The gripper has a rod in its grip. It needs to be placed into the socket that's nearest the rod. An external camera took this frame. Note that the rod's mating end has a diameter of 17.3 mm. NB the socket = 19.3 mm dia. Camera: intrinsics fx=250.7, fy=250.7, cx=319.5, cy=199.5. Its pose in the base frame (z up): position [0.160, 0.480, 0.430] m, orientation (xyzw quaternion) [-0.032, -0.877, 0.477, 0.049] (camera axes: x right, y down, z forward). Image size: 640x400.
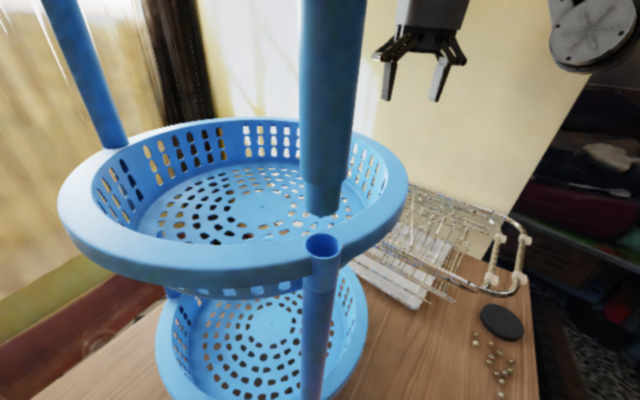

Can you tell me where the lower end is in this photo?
(321, 206)
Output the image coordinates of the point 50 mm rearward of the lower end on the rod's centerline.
(327, 100)
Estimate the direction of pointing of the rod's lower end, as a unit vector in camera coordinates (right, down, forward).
[-0.04, 0.81, 0.59]
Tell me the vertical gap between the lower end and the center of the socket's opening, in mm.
31 mm
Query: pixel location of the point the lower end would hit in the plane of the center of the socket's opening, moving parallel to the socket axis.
(318, 251)
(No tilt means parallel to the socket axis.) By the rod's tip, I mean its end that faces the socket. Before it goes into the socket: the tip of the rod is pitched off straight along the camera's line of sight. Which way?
Away from the lens
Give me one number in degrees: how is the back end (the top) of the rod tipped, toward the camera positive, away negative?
+3°
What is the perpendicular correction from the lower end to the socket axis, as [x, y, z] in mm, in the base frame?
[-3.0, -4.9, 0.0]
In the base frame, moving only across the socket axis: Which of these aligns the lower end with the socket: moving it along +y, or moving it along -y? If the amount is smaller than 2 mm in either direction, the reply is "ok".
-y
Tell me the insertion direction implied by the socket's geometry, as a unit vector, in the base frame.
[0.00, 0.00, -1.00]
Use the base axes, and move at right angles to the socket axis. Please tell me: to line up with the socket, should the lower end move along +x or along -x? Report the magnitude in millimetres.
-x, 3 mm
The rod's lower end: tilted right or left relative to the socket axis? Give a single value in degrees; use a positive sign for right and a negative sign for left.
1
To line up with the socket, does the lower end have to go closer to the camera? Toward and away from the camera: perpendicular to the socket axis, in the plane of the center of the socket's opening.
no
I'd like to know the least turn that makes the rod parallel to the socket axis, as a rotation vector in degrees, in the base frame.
[3, -1, 0]
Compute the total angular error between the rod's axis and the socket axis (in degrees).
3°
